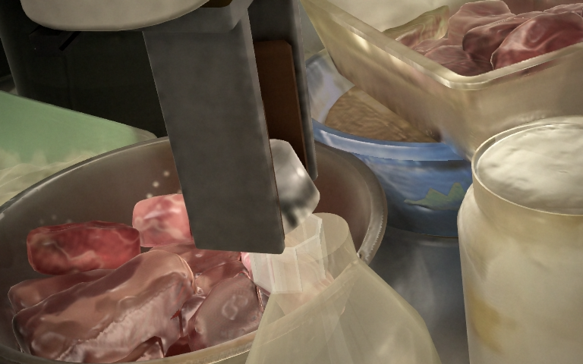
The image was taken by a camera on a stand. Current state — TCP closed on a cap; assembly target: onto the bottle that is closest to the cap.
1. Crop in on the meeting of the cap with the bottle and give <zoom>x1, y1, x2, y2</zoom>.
<zoom>180, 150, 350, 320</zoom>
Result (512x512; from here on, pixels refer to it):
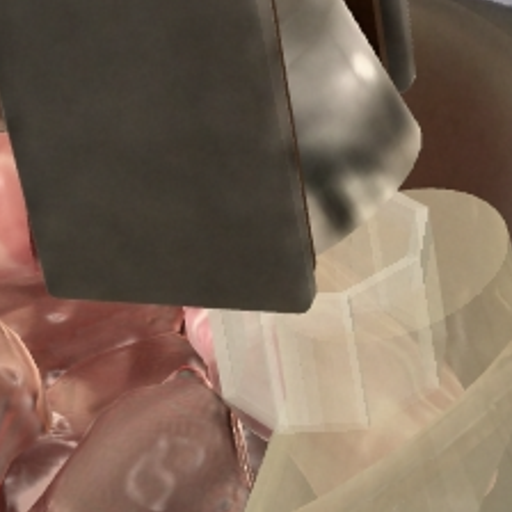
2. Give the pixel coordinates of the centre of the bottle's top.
(313, 238)
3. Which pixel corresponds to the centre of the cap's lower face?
(292, 200)
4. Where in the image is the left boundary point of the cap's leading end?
(164, 269)
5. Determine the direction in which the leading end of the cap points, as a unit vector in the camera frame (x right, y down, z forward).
[0.48, 0.79, 0.38]
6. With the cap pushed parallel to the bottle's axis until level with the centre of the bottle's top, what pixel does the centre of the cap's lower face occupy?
(300, 254)
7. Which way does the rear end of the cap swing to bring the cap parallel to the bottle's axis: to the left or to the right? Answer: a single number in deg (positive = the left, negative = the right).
-21
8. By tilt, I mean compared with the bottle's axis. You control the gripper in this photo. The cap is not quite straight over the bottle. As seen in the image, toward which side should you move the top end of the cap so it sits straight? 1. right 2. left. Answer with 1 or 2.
1
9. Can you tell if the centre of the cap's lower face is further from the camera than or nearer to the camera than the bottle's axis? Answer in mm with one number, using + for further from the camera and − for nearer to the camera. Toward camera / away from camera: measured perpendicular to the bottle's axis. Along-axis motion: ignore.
-2.6
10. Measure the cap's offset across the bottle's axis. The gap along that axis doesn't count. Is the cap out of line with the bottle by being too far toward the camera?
Yes
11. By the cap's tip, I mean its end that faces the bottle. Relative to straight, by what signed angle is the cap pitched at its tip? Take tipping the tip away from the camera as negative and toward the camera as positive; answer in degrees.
+7°
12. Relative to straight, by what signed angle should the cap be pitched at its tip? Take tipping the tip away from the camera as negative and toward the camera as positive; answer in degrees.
-7°
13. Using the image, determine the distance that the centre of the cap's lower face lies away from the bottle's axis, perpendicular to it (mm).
3.0
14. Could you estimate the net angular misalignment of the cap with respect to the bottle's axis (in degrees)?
22
